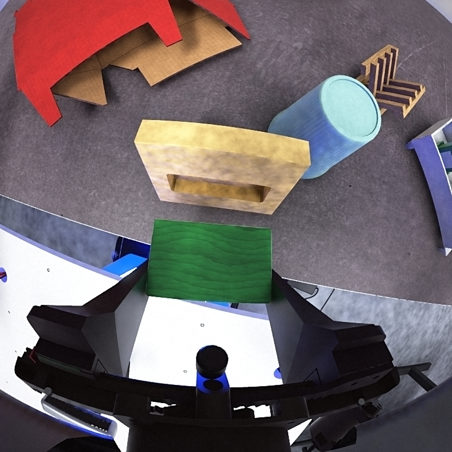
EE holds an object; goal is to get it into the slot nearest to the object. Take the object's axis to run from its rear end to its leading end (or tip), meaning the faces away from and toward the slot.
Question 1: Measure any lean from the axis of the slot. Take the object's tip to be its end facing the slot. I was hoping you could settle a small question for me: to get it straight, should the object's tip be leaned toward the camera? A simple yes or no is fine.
Yes
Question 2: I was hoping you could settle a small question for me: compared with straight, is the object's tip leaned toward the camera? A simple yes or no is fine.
No
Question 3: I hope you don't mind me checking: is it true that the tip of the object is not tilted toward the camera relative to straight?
Yes
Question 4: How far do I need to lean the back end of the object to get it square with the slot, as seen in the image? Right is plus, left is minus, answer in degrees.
-3°
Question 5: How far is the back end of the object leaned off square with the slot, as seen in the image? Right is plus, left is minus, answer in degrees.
3°
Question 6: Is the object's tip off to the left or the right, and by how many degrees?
The left, 3°
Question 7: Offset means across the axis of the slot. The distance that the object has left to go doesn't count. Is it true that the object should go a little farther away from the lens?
Yes
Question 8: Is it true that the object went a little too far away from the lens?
No
